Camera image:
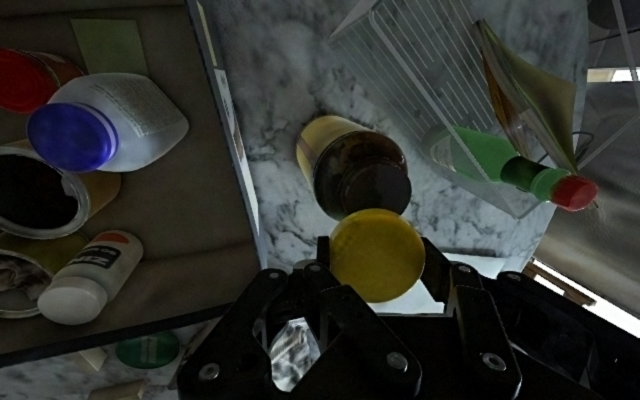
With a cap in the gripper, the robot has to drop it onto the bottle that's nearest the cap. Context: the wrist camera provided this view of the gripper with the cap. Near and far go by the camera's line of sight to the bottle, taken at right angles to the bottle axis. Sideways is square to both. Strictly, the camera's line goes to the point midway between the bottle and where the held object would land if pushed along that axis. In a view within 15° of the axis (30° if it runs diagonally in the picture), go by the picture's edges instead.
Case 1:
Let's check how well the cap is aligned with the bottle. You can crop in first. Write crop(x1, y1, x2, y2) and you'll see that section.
crop(280, 110, 470, 300)
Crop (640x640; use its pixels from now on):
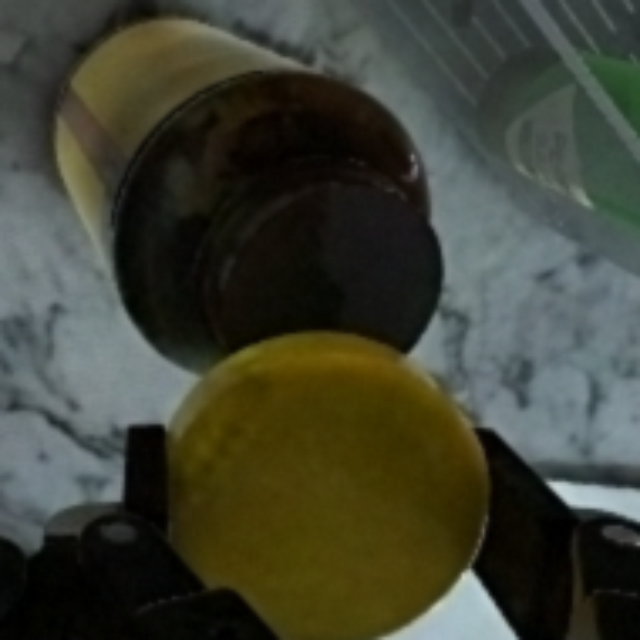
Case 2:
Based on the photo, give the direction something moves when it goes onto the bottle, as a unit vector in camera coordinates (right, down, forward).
[-0.21, -0.41, 0.89]
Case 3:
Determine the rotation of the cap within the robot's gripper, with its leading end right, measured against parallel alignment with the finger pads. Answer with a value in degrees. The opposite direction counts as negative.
1
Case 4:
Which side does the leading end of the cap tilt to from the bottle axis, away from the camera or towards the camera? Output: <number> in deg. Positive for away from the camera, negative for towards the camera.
15
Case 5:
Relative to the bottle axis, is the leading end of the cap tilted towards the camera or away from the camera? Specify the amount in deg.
Away, 15 degrees
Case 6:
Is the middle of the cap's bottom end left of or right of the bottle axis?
Left
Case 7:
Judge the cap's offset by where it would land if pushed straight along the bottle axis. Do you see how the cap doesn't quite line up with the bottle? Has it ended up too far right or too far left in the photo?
It's ended up too far left.
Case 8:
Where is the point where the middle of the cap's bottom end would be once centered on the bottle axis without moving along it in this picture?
[406, 369]
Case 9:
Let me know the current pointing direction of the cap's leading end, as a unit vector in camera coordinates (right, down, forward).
[0.03, -0.28, 0.96]
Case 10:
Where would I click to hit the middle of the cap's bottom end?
[309, 475]
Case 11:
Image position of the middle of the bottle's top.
[335, 299]
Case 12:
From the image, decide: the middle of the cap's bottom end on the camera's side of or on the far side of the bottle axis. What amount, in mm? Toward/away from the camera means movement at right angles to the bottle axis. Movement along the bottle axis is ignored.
Far side, 5.9 mm
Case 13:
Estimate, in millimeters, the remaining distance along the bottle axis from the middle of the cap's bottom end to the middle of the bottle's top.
30.5 mm
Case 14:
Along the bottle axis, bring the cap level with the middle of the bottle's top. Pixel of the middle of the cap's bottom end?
[255, 392]
